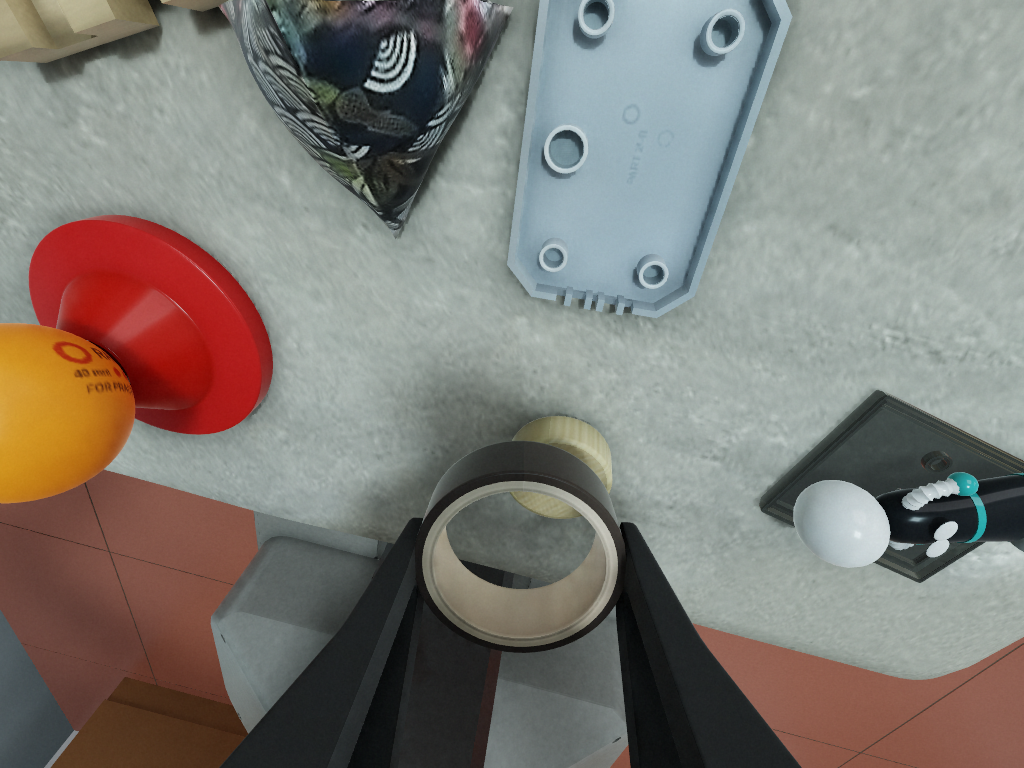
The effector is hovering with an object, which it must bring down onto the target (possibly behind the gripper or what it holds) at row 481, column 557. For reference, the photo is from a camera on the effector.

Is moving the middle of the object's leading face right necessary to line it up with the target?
Yes
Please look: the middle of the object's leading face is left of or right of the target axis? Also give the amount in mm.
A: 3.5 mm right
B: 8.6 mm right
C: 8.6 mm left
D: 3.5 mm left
C
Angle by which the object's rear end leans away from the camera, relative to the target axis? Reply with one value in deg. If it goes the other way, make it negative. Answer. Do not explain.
-14.9
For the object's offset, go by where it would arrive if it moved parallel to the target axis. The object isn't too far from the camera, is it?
No, it isn't.
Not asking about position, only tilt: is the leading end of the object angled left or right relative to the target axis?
Left
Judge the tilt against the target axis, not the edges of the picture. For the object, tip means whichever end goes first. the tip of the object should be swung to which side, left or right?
right
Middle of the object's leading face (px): (520, 526)
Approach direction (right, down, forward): [0.14, -0.52, 0.84]
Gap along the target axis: 20.4 mm
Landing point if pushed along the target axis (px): (529, 473)
